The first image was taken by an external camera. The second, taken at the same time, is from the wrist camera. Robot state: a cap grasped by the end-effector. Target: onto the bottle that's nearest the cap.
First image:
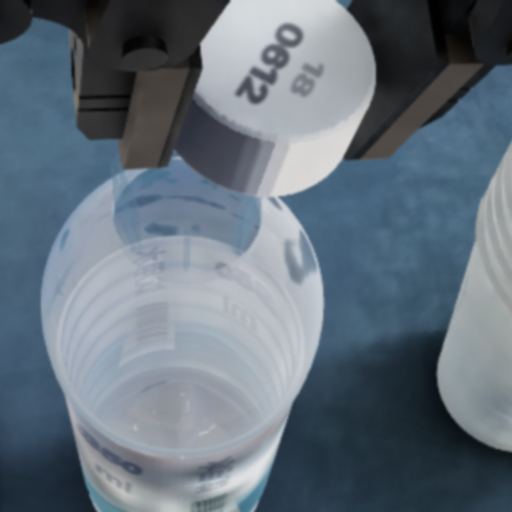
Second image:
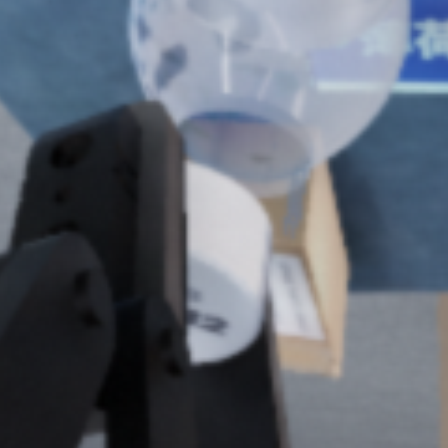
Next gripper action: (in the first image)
Swing the cap's rear end 6.4° left and 2.9° farther from the camera, pivoting on its leading end. Move the cap 10 mm left and 5 mm closer to the camera. Then guide it straight on.

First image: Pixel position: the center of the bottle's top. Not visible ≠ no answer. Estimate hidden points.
(189, 166)

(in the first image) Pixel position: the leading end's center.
(254, 117)

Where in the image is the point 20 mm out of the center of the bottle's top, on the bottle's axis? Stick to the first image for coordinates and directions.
(193, 81)

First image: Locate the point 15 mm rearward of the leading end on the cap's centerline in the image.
(275, 55)

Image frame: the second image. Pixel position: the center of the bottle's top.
(227, 215)

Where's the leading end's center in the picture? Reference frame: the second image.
(178, 219)

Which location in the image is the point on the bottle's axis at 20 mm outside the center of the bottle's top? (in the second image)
(205, 328)

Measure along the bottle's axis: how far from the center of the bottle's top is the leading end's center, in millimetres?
7 mm

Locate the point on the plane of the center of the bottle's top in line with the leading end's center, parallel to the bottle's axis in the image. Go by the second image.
(187, 180)

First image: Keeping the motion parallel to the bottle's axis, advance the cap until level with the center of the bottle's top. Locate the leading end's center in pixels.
(250, 146)

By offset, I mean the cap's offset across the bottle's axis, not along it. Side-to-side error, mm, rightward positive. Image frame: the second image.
-8 mm

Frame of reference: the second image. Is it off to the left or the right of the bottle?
left

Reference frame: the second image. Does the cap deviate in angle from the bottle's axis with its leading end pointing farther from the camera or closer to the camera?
Farther

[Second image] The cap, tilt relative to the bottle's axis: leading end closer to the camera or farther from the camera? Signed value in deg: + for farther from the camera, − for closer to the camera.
7.0

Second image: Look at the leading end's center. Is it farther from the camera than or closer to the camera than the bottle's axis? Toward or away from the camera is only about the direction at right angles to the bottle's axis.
Closer
